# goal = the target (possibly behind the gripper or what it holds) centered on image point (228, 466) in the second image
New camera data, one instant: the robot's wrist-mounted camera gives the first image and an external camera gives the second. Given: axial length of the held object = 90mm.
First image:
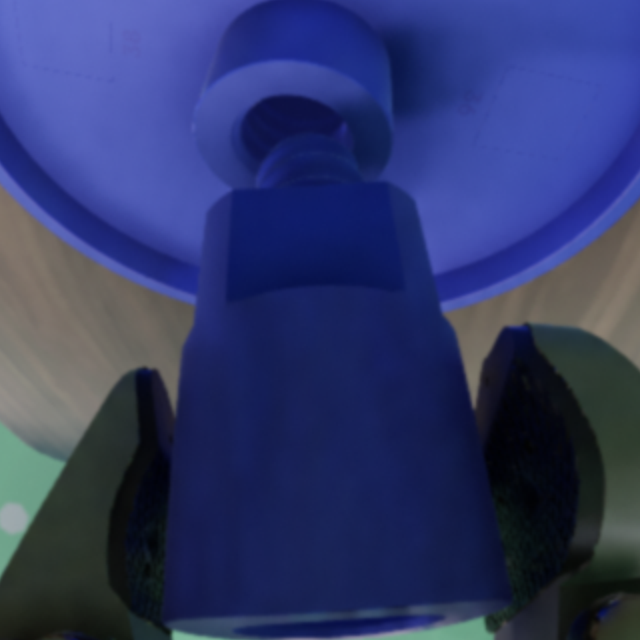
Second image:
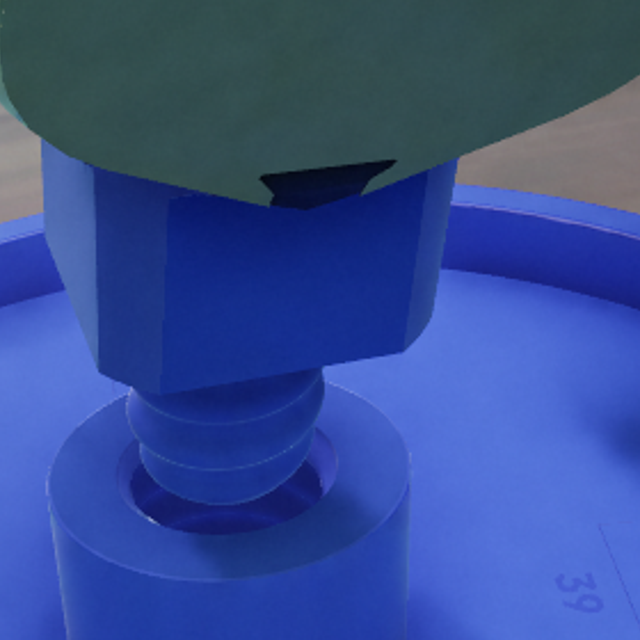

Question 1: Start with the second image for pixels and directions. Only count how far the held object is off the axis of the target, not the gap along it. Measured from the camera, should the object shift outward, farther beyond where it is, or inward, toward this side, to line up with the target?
Outward
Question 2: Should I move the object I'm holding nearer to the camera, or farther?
I should move it farther.
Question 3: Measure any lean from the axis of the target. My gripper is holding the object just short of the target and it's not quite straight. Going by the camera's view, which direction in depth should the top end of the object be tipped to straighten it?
Away from the camera
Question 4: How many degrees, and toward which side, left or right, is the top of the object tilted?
5 degrees, right
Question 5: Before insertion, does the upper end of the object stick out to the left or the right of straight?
right
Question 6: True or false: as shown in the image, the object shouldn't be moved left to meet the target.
True
